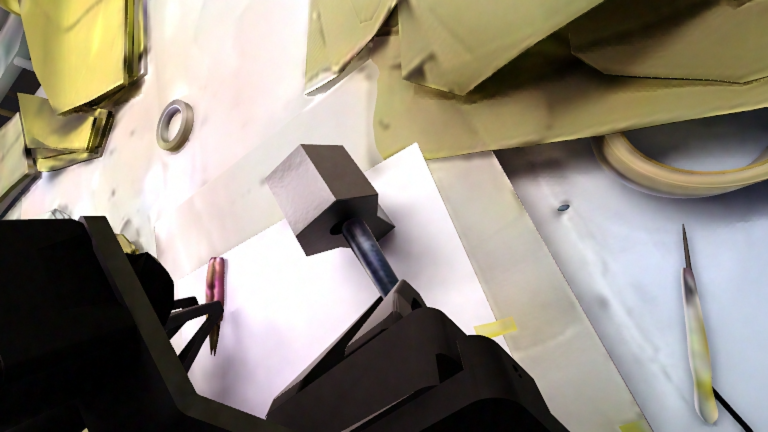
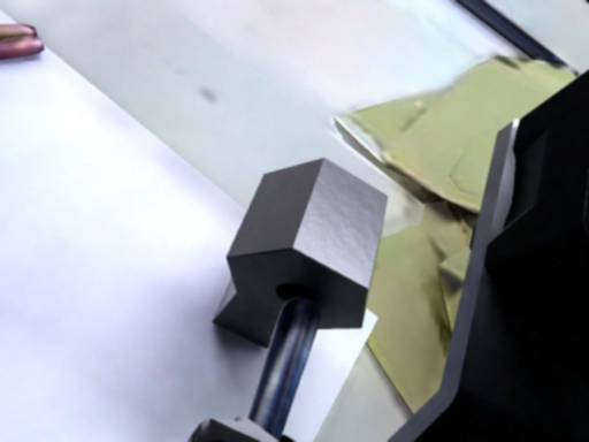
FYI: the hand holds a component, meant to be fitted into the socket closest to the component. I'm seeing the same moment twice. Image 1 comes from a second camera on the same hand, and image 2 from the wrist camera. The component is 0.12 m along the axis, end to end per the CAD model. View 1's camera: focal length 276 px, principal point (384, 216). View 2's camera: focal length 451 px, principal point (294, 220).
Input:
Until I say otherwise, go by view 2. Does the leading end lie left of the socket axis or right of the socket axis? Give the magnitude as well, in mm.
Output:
4.1 mm right

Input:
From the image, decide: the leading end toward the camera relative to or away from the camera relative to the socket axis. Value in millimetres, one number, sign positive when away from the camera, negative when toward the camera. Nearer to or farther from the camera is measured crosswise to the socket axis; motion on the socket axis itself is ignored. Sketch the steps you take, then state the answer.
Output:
View 2: leading end at (303, 305), socket at (296, 295)
View 1: leading end at (350, 223), socket at (341, 226)
Let g be the gap along the axis, d the offset away from view 2's camera, and s the offset to the right in view 2
s ≈ 4.1 mm
In view 2 it looks 3.0 mm out along the axis: 0.89 g + 0.46 d - 0.01 s = 3.0
In view 1 it looks 5.8 mm across the axis (right is positive): 0.65 d + 0.76 s = 5.8
Solving: g = 1.3 mm, d = 4.1 mm
Answer: 4.1
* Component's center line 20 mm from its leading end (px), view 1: (366, 249)
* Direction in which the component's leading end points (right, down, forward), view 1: [-0.52, -0.76, 0.38]
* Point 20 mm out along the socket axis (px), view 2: (280, 341)
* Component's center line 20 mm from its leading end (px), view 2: (288, 352)
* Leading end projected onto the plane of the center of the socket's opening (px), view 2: (304, 303)
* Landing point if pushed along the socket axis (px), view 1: (349, 222)

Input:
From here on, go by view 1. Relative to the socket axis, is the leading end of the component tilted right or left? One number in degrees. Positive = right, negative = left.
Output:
1

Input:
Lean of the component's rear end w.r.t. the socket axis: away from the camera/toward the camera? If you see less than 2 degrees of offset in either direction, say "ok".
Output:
ok
